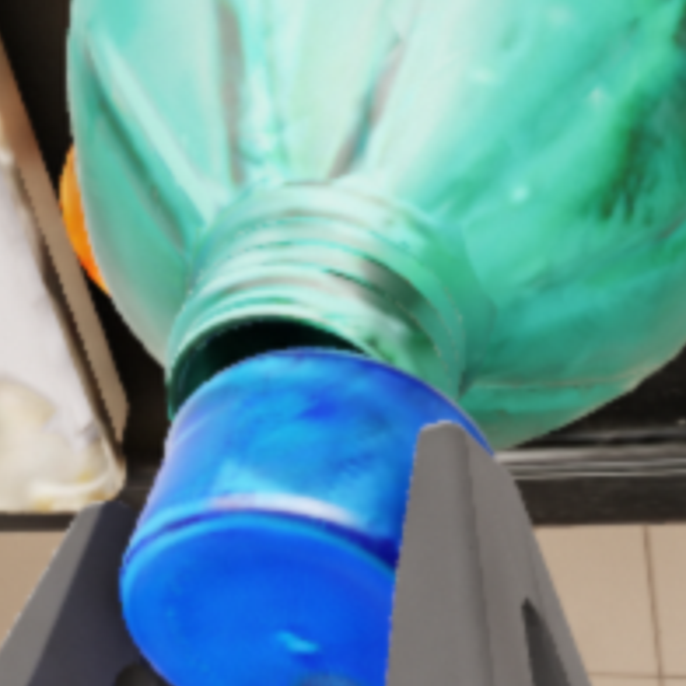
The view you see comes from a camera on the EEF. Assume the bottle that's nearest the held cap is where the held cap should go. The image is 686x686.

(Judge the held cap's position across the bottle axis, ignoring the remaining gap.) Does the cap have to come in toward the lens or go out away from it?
in
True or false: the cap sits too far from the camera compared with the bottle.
True
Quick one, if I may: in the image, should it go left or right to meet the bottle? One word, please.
left
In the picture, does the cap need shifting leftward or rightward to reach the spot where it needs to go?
It needs shifting leftward.
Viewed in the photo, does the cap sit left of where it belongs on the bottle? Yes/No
No
